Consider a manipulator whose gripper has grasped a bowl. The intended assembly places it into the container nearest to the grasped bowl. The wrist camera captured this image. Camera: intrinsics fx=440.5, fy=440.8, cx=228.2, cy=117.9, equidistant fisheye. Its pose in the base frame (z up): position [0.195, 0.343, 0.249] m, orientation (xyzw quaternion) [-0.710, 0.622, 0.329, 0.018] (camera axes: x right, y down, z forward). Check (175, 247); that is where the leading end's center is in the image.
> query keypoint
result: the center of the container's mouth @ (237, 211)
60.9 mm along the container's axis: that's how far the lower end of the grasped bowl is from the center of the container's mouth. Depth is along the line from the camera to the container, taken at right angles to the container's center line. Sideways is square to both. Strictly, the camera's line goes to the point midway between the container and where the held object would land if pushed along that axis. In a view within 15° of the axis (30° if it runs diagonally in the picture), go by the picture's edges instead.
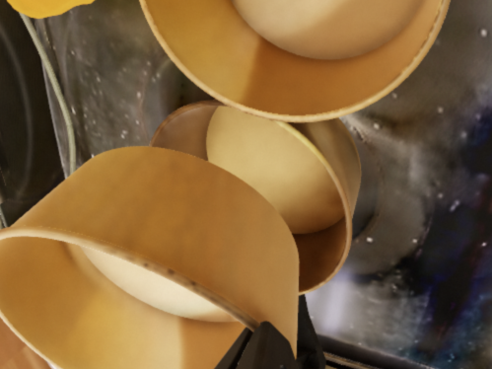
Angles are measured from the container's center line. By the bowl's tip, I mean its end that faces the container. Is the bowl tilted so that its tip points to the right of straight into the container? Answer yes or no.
no

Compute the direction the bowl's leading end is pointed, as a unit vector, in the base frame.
[0.10, 0.25, -0.96]

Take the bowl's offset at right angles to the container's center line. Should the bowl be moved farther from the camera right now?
Yes

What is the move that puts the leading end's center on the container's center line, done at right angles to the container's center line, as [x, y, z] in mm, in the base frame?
[-18.6, -1.3, 0.0]
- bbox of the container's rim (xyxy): [148, 106, 344, 294]
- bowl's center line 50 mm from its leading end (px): (136, 331)
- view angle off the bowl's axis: 53 degrees
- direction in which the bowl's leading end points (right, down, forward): [0.26, -0.51, 0.82]
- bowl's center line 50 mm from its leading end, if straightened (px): (108, 313)
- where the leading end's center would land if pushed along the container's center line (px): (236, 185)
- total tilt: 15 degrees
